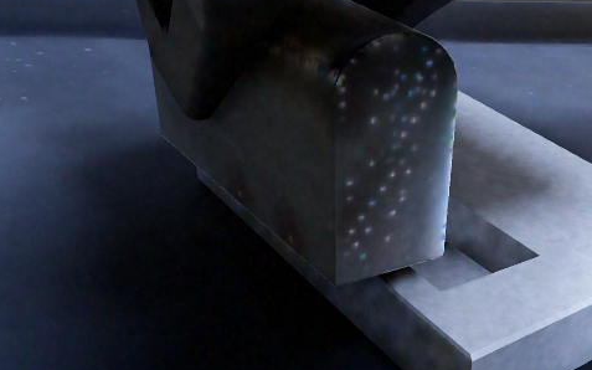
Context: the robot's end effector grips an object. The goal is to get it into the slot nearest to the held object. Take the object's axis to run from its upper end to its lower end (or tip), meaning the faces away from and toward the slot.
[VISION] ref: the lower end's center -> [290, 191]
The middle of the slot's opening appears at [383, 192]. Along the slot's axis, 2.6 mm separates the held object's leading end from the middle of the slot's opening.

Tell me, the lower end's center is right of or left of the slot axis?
Left
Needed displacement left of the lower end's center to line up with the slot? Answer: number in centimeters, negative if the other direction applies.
-1.68
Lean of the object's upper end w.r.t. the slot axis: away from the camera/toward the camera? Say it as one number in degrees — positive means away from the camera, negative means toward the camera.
3
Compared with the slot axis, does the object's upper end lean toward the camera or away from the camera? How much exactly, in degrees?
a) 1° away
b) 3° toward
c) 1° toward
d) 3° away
d
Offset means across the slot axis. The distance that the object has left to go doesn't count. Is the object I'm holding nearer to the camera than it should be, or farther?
It's nearer than it should be.
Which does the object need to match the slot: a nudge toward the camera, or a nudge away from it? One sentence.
It needs a nudge away from the camera.
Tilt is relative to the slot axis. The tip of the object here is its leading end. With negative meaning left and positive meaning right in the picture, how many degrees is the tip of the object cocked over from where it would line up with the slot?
-2°
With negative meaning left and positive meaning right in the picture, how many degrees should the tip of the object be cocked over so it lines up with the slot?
2°
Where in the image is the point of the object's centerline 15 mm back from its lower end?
[286, 109]
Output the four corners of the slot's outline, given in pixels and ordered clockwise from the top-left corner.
[250, 138], [340, 120], [539, 255], [444, 294]
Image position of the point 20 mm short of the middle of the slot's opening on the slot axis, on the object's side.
[384, 89]
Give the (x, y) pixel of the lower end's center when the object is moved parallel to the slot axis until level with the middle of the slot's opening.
[291, 204]
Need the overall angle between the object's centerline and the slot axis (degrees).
3°
